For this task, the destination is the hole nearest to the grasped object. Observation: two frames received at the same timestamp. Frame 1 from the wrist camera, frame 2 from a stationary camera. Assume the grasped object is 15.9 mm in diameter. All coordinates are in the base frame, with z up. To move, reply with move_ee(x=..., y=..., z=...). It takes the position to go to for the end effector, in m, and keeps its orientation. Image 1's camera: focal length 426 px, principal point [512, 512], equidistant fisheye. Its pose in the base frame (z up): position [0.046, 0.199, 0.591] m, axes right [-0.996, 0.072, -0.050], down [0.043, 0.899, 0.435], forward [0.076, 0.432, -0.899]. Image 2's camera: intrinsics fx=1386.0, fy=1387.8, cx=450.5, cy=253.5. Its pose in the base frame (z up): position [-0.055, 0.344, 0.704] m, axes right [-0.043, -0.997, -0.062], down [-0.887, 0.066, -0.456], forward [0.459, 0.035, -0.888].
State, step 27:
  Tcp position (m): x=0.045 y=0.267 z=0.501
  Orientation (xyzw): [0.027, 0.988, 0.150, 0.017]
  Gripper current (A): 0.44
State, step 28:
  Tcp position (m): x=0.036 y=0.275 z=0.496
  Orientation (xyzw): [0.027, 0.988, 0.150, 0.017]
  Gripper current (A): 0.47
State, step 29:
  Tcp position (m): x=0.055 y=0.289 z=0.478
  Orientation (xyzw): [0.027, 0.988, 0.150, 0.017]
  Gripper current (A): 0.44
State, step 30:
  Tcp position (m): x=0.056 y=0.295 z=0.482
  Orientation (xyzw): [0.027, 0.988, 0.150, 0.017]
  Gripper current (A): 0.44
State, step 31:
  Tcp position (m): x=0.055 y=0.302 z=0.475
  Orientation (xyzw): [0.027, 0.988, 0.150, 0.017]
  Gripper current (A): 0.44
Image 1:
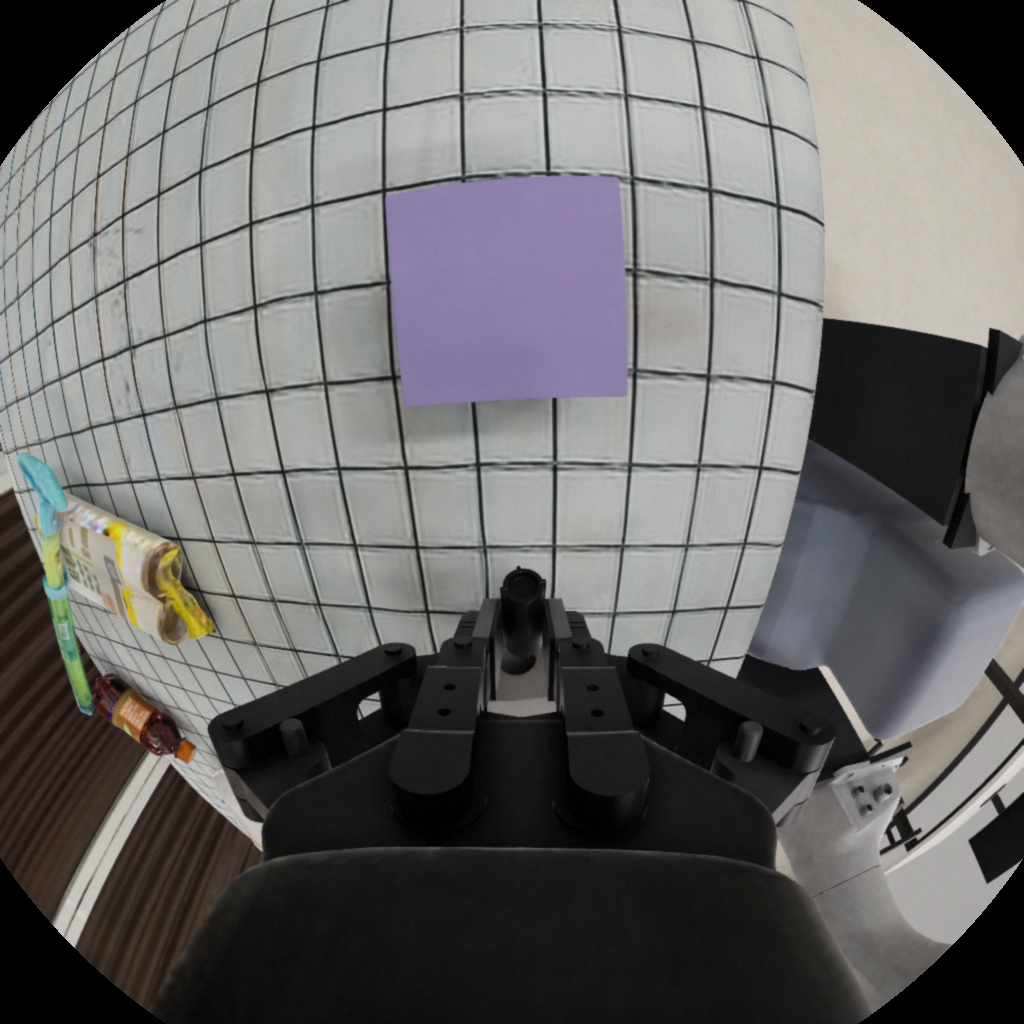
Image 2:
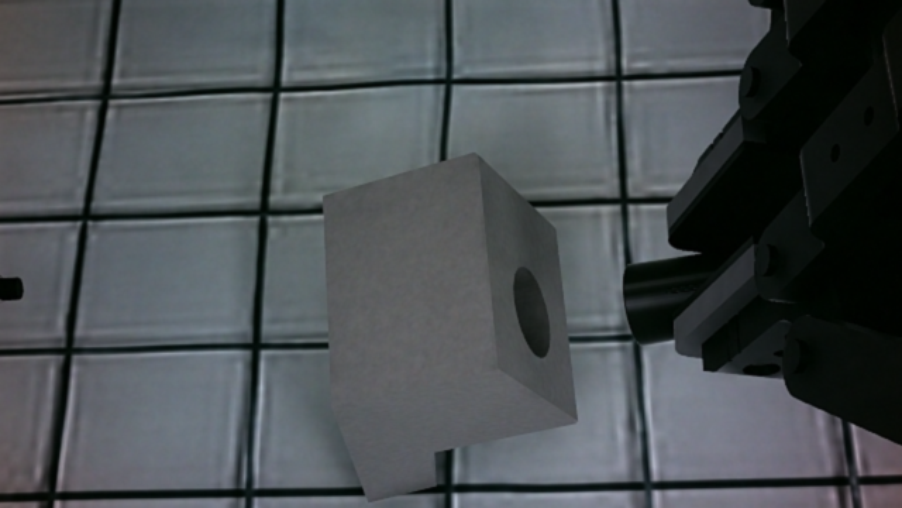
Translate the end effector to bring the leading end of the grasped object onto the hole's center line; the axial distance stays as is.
move_ee(x=0.060, y=0.301, z=0.473)
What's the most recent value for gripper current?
0.44 A
